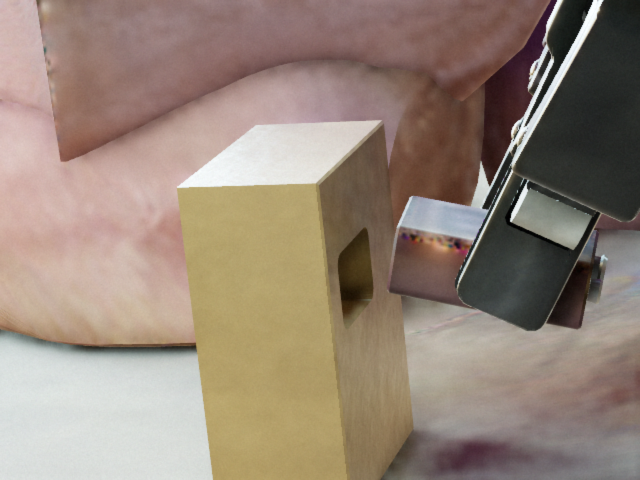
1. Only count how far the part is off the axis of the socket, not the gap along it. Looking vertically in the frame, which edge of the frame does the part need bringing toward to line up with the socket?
The bottom edge
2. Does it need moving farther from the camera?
No.
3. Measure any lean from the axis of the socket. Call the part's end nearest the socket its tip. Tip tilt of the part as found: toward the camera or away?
As found, the tip is tilted 10° toward the camera.
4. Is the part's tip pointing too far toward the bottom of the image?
No
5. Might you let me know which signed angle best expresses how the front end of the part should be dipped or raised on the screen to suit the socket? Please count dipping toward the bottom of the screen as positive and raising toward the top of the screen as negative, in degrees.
+12°
